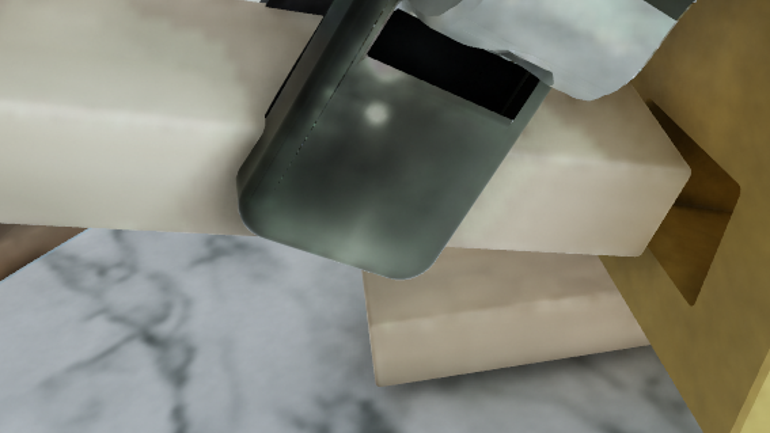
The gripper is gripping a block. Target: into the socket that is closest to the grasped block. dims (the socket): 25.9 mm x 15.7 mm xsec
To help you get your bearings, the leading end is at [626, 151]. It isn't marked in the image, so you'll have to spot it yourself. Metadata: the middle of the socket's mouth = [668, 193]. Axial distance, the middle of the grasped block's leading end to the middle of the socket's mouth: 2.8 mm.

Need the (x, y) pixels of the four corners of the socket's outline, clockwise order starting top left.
[647, 95], [742, 188], [692, 309], [612, 196]
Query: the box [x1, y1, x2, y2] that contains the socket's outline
[612, 95, 742, 309]
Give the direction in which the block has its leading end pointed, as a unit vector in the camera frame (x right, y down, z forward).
[0.94, 0.10, 0.34]
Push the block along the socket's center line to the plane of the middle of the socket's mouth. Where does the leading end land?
[646, 154]
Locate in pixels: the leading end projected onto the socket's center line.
[647, 190]
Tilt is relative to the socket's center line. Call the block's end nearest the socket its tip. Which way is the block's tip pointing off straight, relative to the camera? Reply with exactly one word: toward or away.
away
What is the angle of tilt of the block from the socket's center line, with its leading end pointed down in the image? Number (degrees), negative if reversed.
-2
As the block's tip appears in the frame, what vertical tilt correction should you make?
Tip tilted down
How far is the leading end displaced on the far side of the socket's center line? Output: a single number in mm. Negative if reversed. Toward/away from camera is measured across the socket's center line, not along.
6.8
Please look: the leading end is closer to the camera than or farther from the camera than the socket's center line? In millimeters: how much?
6.8 mm farther
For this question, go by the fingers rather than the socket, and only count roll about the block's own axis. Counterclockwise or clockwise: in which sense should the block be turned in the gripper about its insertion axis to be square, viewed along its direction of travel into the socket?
Counterclockwise
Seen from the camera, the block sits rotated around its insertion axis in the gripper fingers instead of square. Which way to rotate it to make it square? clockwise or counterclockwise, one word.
counterclockwise
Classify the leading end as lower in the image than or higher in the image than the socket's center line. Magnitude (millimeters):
4.5 mm higher
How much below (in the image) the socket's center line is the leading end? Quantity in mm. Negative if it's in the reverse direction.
-4.5
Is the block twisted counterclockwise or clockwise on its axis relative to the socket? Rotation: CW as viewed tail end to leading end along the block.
clockwise
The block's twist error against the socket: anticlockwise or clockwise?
The twist error is clockwise.
